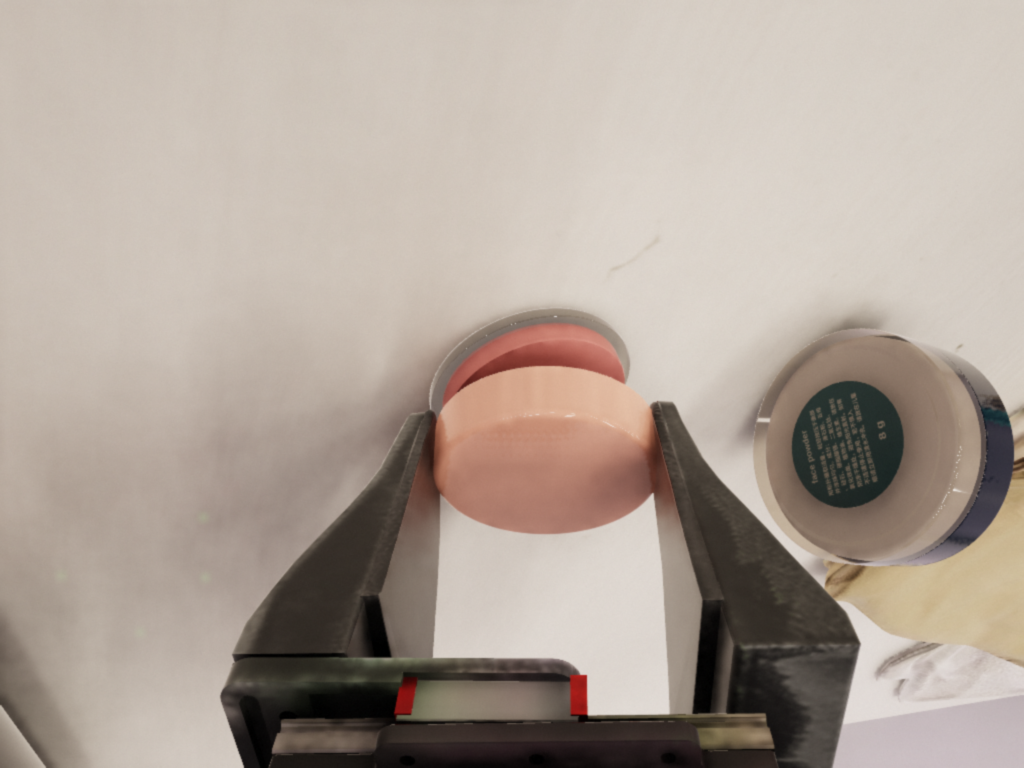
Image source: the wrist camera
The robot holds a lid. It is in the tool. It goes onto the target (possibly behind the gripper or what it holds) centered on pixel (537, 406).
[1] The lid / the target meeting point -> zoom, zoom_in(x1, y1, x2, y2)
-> zoom_in(380, 250, 720, 590)
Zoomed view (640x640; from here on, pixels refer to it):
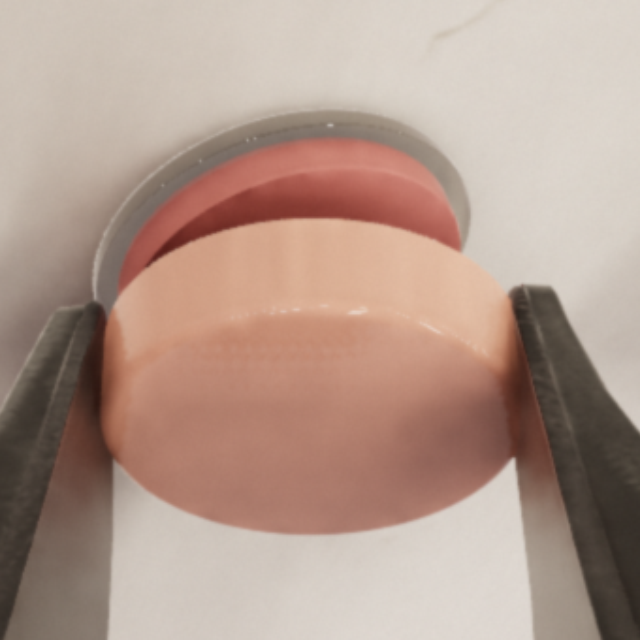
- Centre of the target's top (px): (297, 293)
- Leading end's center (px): (311, 350)
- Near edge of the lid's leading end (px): (266, 220)
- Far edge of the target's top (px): (329, 385)
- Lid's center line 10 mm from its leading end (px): (312, 412)
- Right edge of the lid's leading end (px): (519, 323)
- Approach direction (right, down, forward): [-0.25, -0.74, 0.63]
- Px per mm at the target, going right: 7.2
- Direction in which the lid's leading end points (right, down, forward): [0.01, -0.78, 0.63]
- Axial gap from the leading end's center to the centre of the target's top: 9.7 mm
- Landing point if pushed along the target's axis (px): (292, 296)
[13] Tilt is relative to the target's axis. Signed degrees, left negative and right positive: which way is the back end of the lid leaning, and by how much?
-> -15°
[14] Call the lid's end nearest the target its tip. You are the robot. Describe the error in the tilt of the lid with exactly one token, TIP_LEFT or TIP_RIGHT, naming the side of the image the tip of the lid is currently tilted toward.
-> TIP_RIGHT
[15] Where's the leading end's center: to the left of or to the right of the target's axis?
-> Left
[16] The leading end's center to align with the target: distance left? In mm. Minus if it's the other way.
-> -0.7
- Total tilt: 15 deg
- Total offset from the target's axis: 0.8 mm
